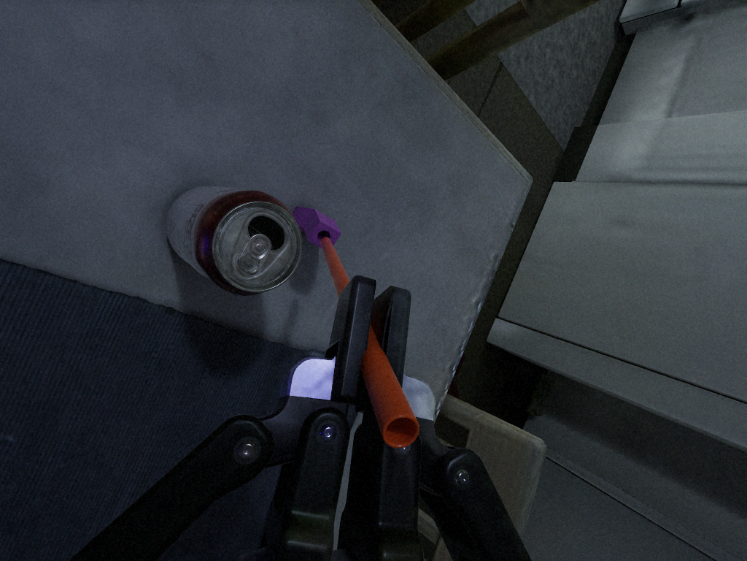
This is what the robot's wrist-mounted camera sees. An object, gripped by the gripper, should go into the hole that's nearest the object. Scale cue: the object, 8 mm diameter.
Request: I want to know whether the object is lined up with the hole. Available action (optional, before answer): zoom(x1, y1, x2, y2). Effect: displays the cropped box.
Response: zoom(280, 190, 380, 290)
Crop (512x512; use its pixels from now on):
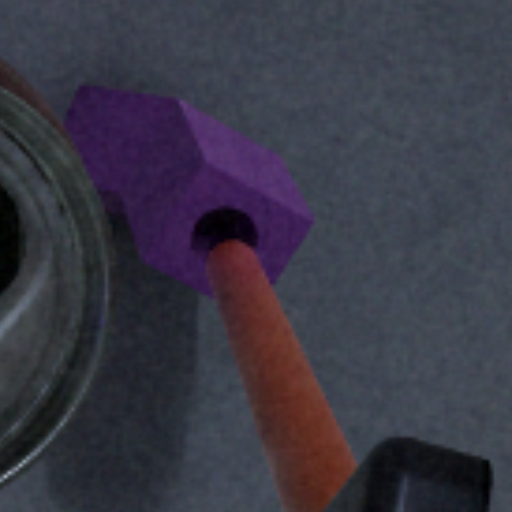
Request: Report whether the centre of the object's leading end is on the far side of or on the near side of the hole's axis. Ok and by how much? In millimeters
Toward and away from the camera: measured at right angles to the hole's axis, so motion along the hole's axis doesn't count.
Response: near side, 3.1 mm
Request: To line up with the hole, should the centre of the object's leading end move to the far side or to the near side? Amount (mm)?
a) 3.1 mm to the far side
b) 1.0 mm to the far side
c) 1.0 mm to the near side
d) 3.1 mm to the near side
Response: a
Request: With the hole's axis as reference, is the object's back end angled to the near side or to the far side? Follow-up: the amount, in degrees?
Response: near side, 13°
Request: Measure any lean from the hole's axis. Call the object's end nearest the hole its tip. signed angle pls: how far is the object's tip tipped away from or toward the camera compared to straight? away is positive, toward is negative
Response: +13°
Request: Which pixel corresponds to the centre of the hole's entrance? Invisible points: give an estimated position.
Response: (224, 238)
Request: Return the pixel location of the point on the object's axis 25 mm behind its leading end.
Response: (244, 297)
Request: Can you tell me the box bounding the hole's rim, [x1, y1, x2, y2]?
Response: [191, 207, 257, 269]
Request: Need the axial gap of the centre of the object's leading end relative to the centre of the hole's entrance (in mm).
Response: 18.1 mm
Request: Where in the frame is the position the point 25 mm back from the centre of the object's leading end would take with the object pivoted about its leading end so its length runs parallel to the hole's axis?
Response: (260, 333)
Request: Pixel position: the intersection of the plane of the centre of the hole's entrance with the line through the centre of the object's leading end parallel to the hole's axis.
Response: (214, 223)
